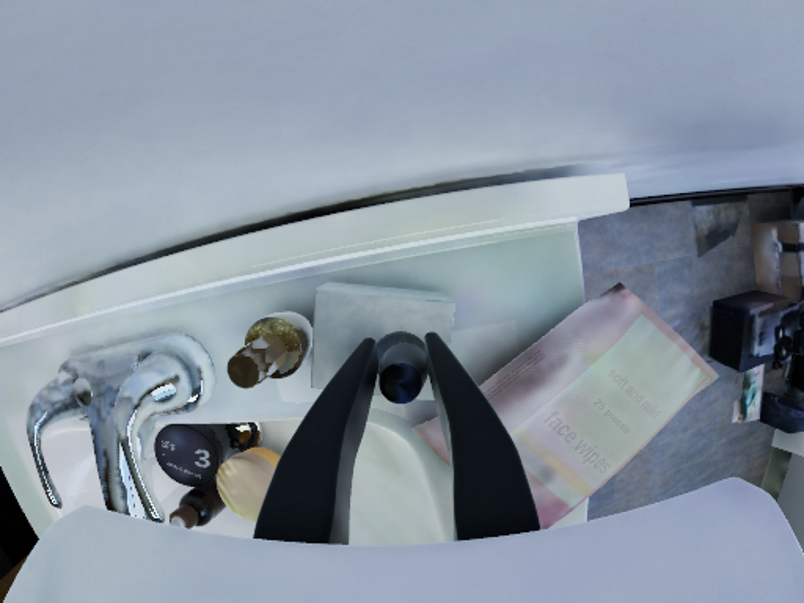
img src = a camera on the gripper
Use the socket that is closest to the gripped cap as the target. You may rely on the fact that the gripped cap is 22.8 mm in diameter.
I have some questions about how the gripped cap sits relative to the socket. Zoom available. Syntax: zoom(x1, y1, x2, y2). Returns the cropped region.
zoom(330, 280, 490, 440)
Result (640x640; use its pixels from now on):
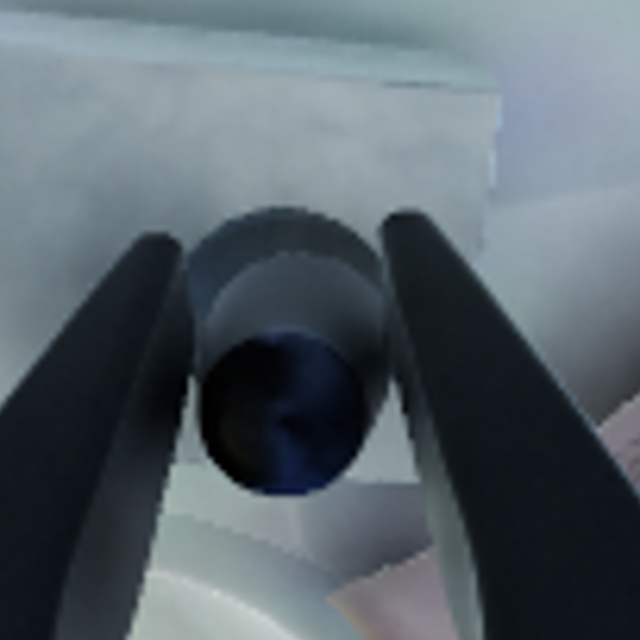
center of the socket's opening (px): (283, 317)
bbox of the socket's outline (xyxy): [171, 208, 396, 422]
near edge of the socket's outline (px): (290, 207)
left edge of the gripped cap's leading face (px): (203, 341)
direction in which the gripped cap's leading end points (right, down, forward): [0.06, -0.02, 1.00]
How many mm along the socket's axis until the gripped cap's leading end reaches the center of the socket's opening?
Unclear at this size: probably 0 to 18 mm. A closer look would help.
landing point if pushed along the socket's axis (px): (301, 333)
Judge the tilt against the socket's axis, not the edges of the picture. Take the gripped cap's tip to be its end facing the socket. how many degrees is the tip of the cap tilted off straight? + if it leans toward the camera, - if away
-8°
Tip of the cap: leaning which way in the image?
Right
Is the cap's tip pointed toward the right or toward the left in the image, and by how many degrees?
Toward the right, 2°
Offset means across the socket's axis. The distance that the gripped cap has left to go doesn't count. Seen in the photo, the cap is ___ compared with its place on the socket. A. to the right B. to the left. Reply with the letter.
A
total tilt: 8°
